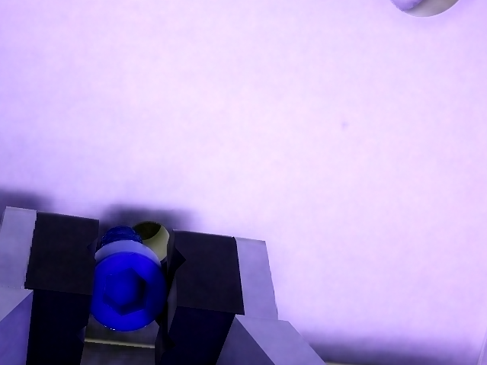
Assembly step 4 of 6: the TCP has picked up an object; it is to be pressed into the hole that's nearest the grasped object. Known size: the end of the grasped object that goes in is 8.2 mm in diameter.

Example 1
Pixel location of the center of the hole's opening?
(147, 243)
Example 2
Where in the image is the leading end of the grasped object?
(121, 246)
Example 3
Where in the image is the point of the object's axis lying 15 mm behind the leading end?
(124, 267)
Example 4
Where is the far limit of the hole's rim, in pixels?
(152, 264)
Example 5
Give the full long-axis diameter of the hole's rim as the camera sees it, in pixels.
46
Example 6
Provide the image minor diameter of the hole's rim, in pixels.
42
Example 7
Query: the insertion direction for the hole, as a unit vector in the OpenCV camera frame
[-0.07, -0.25, 0.96]
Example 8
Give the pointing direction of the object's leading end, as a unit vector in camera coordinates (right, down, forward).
[-0.04, -0.13, 0.99]
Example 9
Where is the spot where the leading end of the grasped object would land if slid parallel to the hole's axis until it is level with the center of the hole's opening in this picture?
(120, 240)
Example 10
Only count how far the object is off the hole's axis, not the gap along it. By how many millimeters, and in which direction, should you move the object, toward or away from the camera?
1.9 mm away from the camera
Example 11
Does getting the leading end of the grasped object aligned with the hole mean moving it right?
yes
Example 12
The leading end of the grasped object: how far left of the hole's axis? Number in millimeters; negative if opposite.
5.1
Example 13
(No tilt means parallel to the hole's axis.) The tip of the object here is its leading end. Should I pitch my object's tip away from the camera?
No.
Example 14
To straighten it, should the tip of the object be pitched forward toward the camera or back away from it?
The tip should be pitched forward toward the camera.
